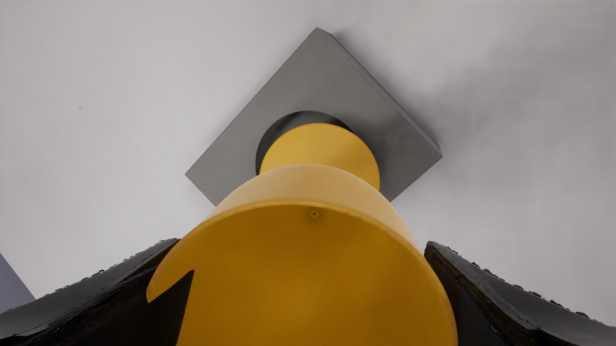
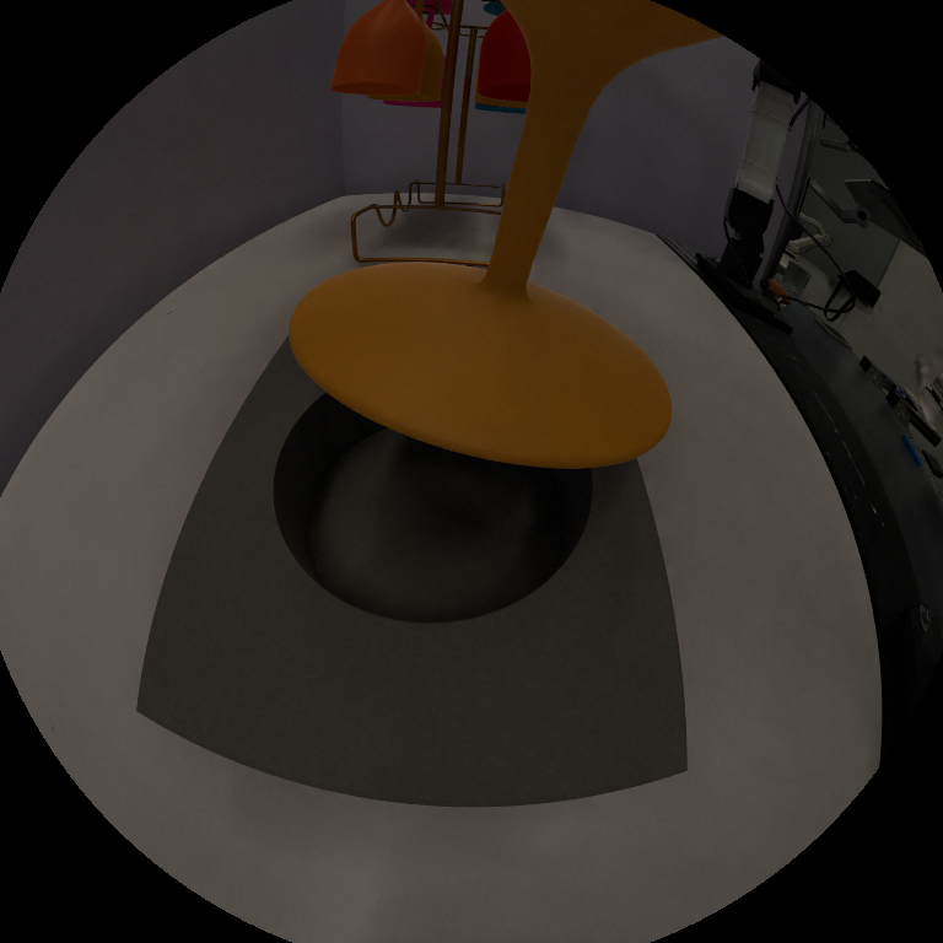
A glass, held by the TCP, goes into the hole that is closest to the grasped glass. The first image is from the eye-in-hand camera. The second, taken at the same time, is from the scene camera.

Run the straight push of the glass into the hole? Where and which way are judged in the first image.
Not yet. Swing the glass's rear end 10° to the left, pivoting on its leading end. Move the glass 13.9 mm to the left and 2.4 mm toward the top of the picture. Then slide it straight in.
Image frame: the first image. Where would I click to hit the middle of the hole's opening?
(309, 168)
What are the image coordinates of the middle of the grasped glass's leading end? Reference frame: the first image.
(318, 182)
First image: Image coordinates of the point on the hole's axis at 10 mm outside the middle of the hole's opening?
(305, 171)
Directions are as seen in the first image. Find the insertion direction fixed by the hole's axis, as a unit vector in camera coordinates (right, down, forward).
[0.24, -0.21, 0.95]
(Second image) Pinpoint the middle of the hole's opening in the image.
(431, 453)
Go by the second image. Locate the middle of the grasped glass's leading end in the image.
(493, 325)
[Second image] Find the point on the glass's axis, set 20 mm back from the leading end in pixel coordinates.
(521, 228)
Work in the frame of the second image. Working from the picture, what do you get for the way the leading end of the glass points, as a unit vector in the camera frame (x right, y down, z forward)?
[-0.21, 0.66, 0.72]
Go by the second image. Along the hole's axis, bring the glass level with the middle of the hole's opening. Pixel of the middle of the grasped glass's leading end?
(479, 432)
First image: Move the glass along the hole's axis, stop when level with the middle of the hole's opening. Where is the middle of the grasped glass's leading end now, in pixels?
(328, 172)
